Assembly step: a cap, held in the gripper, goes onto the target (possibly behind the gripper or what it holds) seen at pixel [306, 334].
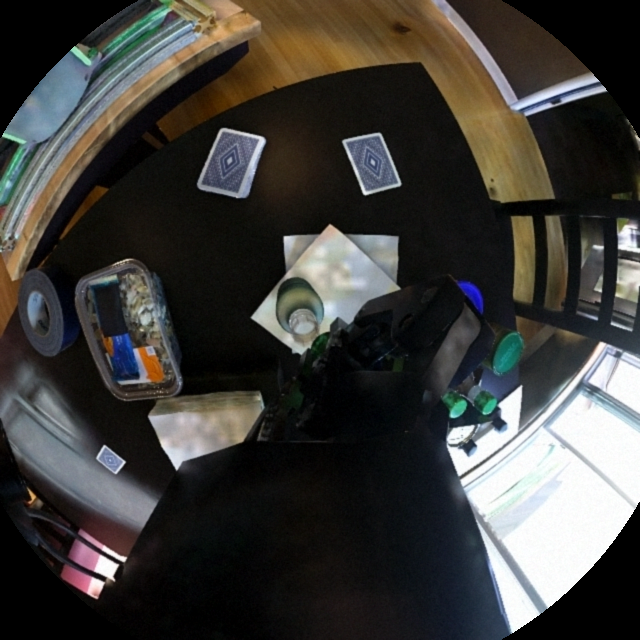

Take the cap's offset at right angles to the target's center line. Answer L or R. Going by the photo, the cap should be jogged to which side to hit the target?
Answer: L
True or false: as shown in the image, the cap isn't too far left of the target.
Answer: True
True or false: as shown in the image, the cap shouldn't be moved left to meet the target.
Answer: False
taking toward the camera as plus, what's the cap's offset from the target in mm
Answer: -7 mm
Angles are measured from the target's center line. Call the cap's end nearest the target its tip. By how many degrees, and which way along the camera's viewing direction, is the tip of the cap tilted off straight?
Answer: 13° toward the camera
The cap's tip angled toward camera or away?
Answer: toward
